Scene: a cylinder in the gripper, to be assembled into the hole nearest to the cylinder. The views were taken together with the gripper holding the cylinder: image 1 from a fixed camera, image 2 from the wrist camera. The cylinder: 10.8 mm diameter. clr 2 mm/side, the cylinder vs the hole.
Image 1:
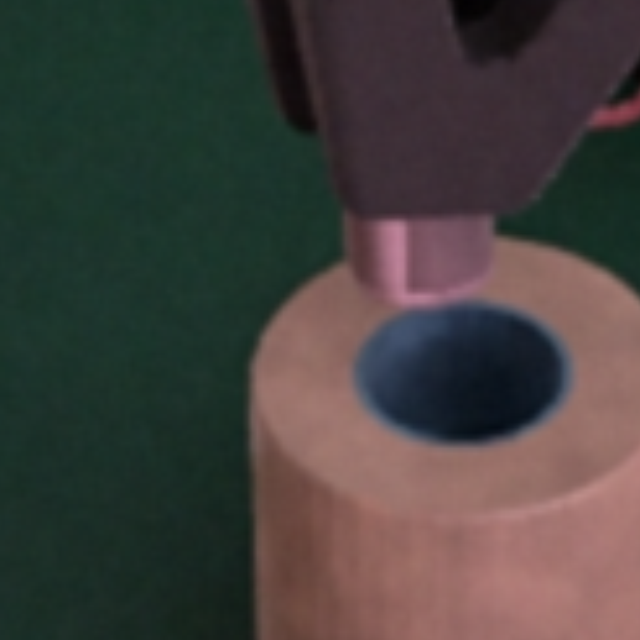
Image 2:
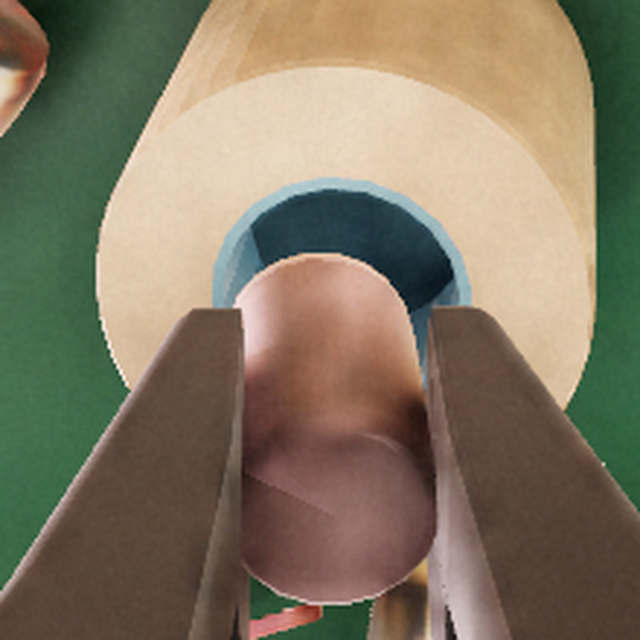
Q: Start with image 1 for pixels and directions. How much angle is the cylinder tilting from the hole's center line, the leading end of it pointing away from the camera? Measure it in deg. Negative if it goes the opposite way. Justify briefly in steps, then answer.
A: Leading end at (422, 276)
10 mm back along its center line: (414, 159)
If it were straight, that would be at (420, 171)
The difference has a component of 13.8 px away from the camera
At about 8.98 px/mm, that's 13.8 / 8.98 = 1.5 mm
Its tail end leans asin(1.5 / 10) = 9° that way, so its leading end points toward the camera
Answer: -9

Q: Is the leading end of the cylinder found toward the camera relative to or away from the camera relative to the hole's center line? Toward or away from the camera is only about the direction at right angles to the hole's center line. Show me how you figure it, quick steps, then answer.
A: Image 1: leading end at (422, 276), hole at (463, 373)
Image 2: leading end at (317, 331), hole at (340, 298)
Let g be the gap along the axis, d the offset away from image 1's camera, and s the offset to the right in image 1
s ≈ -2.9 mm
In image 1 it looks 7.1 mm out along the axis: 0.75 g + 0.66 d = 7.1
In image 2 it looks -0.9 mm across the axis (right is positive): 0.99 d - 0.13 s = -0.9
Solving: g = 10.6 mm, d = -1.3 mm
Answer: toward

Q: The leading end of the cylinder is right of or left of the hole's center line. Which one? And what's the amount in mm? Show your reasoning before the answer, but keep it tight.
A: Leading end at (422, 276), hole at (463, 373)
Gap along the axis ≈ 10.5 mm
Pushed straight in, it lands at (424, 385)
Its miss has a component of 39.1 px left
Scale that way ≈ 13.52 px/mm
Offset = 39.1 / 13.52 = 2.9 mm
Answer: 2.9 mm left
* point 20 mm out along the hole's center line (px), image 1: (460, 165)
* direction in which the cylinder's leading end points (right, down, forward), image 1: [0.06, 0.82, 0.57]
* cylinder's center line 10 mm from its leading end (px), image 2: (325, 422)
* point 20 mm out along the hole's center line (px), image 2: (300, 467)
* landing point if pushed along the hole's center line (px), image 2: (337, 252)
